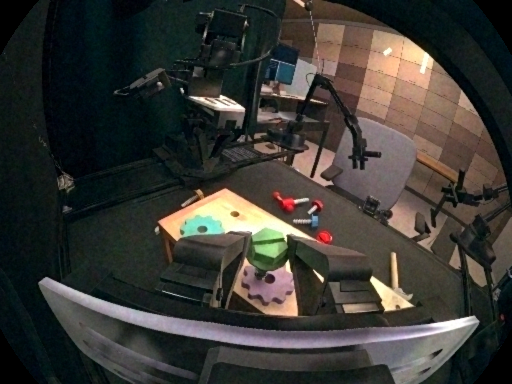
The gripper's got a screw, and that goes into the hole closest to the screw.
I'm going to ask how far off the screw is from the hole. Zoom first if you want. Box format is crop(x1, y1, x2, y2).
crop(200, 210, 300, 310)
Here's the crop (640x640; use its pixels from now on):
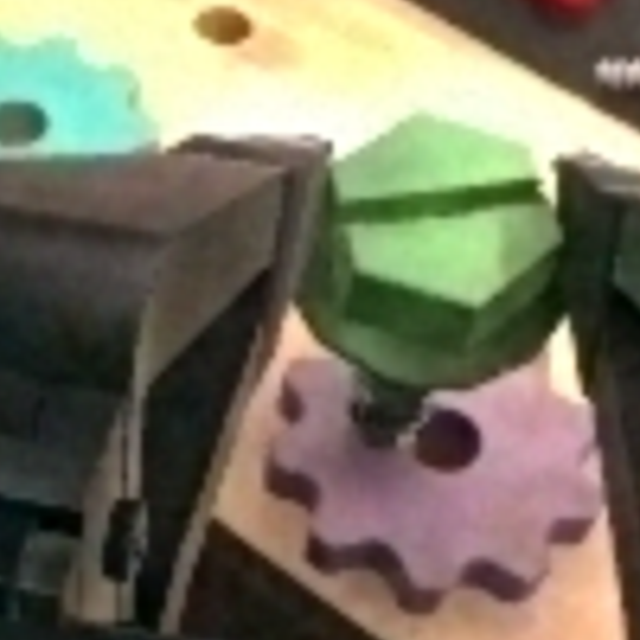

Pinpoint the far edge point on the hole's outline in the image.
[452, 408]

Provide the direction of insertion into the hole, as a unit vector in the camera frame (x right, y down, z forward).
[-0.16, 0.84, 0.52]

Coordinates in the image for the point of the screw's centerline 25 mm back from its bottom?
[403, 341]

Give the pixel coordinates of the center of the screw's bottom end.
[381, 418]

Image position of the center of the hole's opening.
[443, 438]

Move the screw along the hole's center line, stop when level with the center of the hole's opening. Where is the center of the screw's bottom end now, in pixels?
[377, 431]

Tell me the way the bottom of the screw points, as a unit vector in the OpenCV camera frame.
[-0.10, 0.75, 0.66]

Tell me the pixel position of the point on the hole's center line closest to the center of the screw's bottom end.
[448, 425]

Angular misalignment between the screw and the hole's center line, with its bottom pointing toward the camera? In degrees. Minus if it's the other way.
-10

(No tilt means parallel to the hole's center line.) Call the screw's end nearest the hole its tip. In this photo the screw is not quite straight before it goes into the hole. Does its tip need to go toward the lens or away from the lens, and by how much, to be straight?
Toward the lens, 10°

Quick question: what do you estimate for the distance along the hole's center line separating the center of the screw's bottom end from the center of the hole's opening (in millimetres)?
3.6
